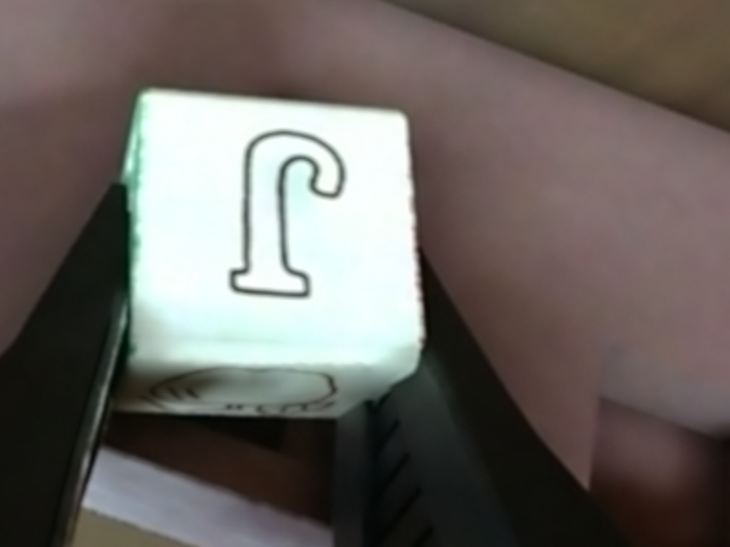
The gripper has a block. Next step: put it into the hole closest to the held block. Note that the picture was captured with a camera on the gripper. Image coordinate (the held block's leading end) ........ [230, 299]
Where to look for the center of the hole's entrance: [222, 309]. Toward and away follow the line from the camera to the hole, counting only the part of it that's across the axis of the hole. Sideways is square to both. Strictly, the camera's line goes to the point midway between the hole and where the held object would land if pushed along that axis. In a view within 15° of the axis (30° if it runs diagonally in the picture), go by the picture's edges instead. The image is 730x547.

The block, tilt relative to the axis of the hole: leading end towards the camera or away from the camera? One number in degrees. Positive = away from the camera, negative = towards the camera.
+4.1
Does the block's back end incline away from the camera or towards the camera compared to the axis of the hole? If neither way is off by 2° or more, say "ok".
Towards
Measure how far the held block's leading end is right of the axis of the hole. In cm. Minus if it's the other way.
+0.01
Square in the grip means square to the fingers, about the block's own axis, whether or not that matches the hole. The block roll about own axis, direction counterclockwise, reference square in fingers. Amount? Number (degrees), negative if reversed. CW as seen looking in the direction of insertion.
+7.4
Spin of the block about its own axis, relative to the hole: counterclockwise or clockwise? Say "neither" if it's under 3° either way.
Counterclockwise
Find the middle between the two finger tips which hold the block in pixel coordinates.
[256, 240]
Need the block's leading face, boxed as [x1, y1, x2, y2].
[105, 185, 347, 420]
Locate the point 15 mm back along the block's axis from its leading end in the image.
[252, 262]
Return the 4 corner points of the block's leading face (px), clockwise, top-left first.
[119, 185], [337, 200], [347, 420], [105, 412]
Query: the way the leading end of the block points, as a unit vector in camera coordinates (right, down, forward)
[-0.20, 0.45, 0.87]
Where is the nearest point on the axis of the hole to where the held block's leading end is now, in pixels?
[228, 299]
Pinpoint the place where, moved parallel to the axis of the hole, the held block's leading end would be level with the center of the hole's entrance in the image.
[223, 309]
